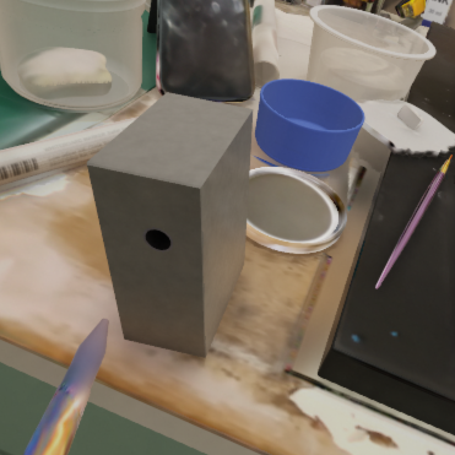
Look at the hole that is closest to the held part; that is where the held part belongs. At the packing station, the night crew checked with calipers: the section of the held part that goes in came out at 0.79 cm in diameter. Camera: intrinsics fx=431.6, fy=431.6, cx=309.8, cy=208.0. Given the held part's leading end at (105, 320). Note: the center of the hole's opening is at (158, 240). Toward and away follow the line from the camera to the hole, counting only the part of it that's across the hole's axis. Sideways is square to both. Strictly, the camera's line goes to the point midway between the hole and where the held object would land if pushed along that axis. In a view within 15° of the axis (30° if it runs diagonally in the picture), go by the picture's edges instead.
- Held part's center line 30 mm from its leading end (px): (59, 424)
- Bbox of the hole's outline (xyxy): [145, 229, 170, 250]
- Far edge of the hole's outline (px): (153, 247)
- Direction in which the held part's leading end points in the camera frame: [-0.06, -0.55, 0.83]
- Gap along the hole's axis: 28 mm
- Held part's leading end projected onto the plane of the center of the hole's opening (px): (150, 253)
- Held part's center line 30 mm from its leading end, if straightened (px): (32, 426)
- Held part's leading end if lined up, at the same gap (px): (111, 307)
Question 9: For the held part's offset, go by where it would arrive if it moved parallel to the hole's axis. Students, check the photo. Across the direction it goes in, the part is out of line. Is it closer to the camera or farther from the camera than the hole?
Farther
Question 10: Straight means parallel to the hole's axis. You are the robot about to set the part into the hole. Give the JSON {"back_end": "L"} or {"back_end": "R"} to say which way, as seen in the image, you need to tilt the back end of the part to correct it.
{"back_end": "L"}
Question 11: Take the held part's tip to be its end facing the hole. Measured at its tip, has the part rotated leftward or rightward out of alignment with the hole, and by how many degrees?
Leftward, 9°
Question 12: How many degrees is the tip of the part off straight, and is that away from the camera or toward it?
10°, away from the camera
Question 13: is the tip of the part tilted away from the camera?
yes
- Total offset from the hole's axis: 8 mm
